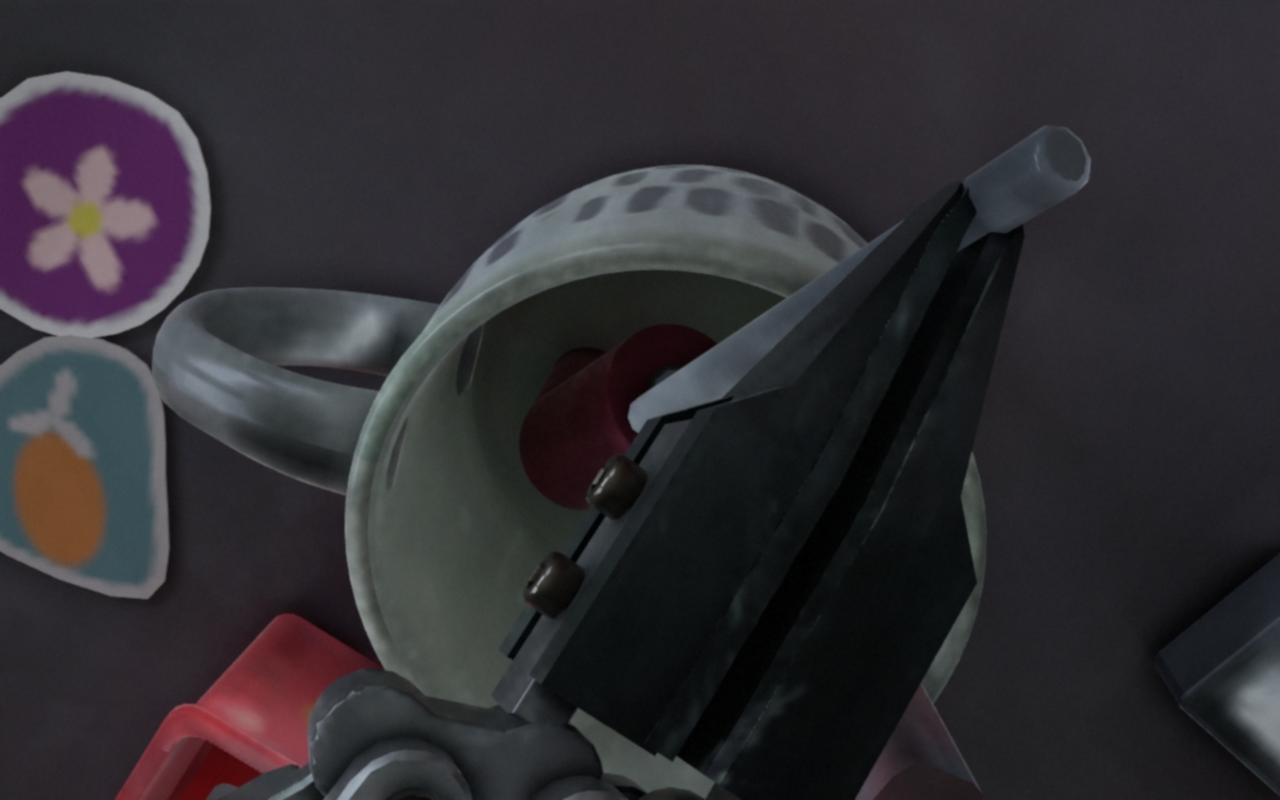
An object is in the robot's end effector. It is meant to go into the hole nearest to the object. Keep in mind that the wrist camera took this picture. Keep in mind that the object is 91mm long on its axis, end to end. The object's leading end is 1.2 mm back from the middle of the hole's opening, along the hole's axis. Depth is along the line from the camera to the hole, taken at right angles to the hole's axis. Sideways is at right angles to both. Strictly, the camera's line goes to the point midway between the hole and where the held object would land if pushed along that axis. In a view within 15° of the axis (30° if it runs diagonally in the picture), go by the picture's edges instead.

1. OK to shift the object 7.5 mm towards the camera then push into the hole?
No. That move goes the wrong way. Tilt the object's back end 2° down in the image, pivoting on its leading end. Move the object 7.5 mm away from the camera. Then guide it straight in.
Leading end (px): [645, 417]
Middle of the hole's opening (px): [678, 395]
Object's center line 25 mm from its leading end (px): [720, 371]
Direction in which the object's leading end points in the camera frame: [-0.40, 0.26, 0.88]
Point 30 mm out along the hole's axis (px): [773, 346]
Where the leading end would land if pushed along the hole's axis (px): [642, 419]
